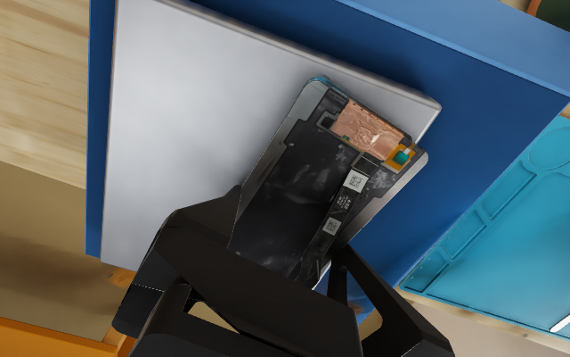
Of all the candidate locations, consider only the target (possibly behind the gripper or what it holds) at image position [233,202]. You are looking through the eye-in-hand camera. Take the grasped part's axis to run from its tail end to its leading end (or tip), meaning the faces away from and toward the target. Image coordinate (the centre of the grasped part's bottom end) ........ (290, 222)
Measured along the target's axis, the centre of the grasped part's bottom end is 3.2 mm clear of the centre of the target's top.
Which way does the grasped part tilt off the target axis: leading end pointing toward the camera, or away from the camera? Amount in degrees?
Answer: away, 1.2 degrees
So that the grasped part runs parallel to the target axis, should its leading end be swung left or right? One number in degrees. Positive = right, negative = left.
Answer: 1.0
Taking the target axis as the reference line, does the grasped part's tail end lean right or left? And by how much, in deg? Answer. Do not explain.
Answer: right, 1.0 degrees
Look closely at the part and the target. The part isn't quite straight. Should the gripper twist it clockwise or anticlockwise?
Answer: anticlockwise
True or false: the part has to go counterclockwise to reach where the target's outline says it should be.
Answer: True.
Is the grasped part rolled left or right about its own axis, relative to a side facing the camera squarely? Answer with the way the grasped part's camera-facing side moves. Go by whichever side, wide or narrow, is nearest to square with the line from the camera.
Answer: right
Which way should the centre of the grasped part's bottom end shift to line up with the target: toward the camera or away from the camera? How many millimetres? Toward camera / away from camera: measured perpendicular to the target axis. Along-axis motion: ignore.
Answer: toward, 2.8 mm
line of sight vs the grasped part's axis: 39.0 degrees
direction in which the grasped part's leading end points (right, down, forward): [0.05, -0.50, 0.86]
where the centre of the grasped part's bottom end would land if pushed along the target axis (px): (290, 218)
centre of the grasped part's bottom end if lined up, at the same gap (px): (232, 205)
